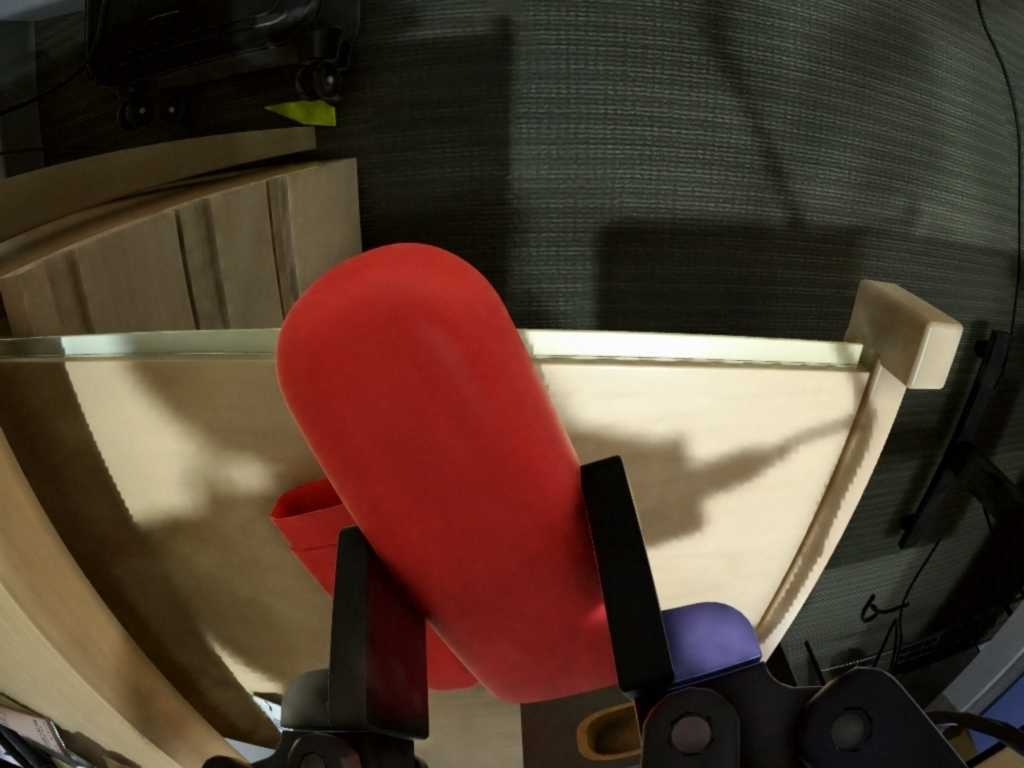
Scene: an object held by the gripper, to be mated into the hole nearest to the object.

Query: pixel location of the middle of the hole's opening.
(637, 726)

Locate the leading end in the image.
(567, 662)

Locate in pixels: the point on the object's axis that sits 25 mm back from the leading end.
(537, 613)

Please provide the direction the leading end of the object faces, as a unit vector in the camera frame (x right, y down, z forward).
[0.34, 0.81, 0.48]

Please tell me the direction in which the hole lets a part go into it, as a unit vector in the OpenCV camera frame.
[0.35, 0.82, 0.45]

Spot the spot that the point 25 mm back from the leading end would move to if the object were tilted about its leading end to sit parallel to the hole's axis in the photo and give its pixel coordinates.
(536, 610)

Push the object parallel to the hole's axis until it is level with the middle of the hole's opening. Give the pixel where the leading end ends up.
(632, 763)

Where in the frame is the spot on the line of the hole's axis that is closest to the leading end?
(578, 609)

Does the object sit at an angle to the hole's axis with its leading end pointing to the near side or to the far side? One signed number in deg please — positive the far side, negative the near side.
2

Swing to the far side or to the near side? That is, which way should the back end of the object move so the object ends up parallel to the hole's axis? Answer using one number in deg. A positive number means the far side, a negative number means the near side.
2

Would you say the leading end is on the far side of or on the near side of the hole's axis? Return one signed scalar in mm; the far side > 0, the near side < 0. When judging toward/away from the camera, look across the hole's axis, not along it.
-13.9

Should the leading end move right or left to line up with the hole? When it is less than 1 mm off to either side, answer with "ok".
right

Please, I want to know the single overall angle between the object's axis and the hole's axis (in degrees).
2°
